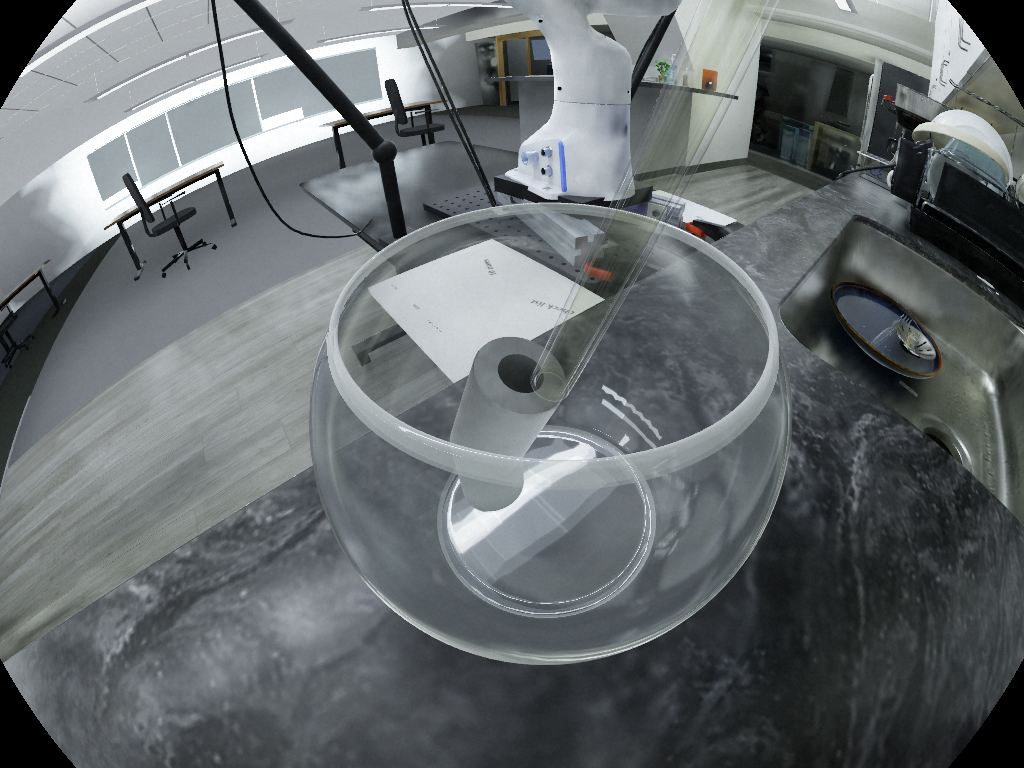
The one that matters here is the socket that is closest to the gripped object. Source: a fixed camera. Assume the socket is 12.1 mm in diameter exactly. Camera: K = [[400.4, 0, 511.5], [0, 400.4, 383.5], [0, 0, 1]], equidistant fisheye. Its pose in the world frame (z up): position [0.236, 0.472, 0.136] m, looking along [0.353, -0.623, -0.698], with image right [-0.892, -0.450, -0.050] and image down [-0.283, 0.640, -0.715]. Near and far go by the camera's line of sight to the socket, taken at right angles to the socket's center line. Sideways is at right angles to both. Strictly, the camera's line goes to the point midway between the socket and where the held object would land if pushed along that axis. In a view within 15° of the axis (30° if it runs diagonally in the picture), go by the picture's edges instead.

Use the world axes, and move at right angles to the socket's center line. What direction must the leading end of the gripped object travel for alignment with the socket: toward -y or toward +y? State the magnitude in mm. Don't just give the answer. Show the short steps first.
Move to the right ≈ -7.8 mm, along [-0.93, -0.06, -0.35]
Move away from the viewer ≈ 0.0 mm, along [0.06, -1.00, 0.02]
y: -7.8 × -0.06 + 0.0 × -1.0 = 0.5 mm
Answer: +y, 0.5 mm

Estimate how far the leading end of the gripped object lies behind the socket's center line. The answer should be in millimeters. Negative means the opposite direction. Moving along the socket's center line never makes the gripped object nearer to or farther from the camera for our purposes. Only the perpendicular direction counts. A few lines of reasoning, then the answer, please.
Leading end at (549, 385), socket at (521, 372)
Gap along the axis ≈ 1.2 mm
Pushed straight in, it lands at (548, 387)
Its miss has a component of 0.1 px toward the viewer
Scale that way ≈ 3.02 px/mm
Offset = 0.1 / 3.02 = 0.0 mm
Answer: 0.0

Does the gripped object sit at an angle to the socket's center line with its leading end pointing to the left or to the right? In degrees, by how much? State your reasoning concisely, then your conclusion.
Leading end at (549, 385)
50 mm back along its center line: (640, 209)
If it were straight, that would be at (648, 215)
The difference has a component of 9.8 px to the left
At about 5.93 px/mm, that's 9.8 / 5.93 = 1.7 mm
Its back end leans asin(1.7 / 50) = 2° that way, so its leading end points to the right
Answer: right, 2 degrees

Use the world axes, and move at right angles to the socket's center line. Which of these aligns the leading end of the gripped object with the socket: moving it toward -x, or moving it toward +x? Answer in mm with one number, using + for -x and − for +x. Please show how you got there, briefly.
Move to the right ≈ -7.8 mm, along [-0.93, -0.06, -0.35]
Move away from the viewer ≈ 0.0 mm, along [0.06, -1.00, 0.02]
x: -7.8 × -0.93 + 0.0 × 0.06 = 7.3 mm
Answer: -7.3

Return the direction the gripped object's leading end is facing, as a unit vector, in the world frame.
[0.32, 0.02, -0.95]

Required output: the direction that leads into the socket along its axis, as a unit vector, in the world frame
[0.35, 0.00, -0.94]

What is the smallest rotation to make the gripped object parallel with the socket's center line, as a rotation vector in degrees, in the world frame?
[-1, -2, 0]

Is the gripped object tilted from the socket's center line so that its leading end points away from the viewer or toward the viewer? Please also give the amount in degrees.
toward, 1 degree

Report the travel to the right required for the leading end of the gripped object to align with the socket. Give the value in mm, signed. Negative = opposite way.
-7.8

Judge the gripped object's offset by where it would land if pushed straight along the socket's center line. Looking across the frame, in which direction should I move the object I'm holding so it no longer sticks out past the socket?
To the left.

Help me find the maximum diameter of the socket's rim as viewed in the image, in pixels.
48 px

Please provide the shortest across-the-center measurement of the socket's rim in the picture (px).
36 px

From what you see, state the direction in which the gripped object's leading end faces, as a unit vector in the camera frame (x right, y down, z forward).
[-0.25, 0.60, 0.76]

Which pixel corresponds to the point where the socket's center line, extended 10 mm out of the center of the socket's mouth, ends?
(533, 347)

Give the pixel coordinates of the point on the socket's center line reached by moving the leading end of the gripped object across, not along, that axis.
(522, 370)
